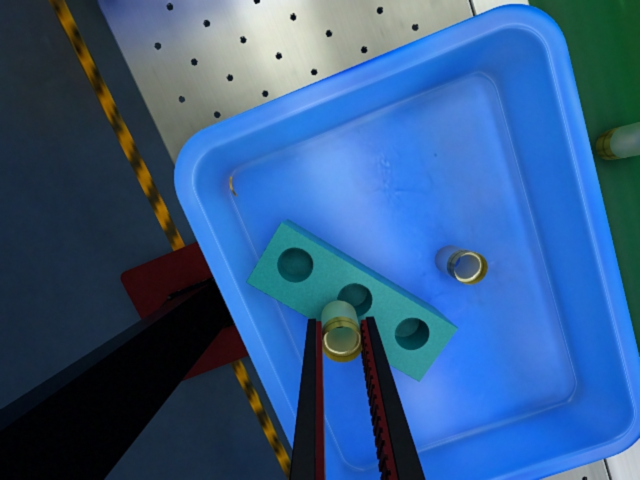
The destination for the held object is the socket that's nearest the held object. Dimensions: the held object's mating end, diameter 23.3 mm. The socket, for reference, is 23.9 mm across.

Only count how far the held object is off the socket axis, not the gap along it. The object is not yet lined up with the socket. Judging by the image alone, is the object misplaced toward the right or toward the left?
Toward the left

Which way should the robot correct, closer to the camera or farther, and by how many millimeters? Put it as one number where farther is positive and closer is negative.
-6.8 mm

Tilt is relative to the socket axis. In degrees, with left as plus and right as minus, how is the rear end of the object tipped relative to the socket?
+2°

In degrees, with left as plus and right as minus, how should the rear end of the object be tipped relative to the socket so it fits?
-2°

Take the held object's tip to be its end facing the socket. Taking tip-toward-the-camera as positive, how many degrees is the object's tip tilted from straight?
6 degrees

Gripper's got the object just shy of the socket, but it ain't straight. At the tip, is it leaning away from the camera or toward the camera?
Toward
